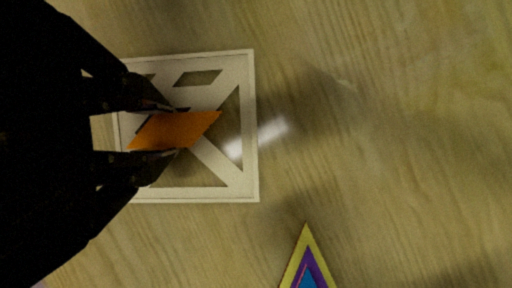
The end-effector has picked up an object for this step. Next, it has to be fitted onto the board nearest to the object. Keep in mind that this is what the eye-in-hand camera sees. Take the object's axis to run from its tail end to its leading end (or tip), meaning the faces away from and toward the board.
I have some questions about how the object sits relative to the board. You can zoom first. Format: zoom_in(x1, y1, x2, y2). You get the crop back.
zoom_in(60, 18, 330, 288)
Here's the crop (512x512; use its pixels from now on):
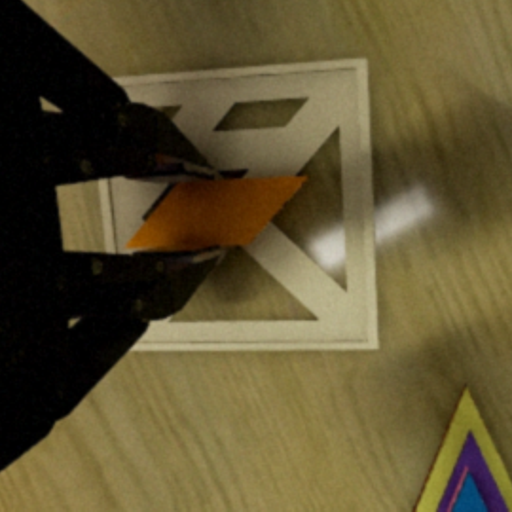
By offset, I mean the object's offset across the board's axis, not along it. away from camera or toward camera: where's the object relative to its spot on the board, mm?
away from camera, 7.6 mm
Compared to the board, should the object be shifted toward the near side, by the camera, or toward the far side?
Toward the near side, 7.6 mm.
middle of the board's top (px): [234, 214]
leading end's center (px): [215, 213]
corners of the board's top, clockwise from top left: [100, 87], [357, 68], [369, 341], [126, 342]
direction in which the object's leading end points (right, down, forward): [0.08, -0.10, 0.99]
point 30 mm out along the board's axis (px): [197, 215]
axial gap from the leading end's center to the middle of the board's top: 3.0 mm
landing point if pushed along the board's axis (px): [219, 212]
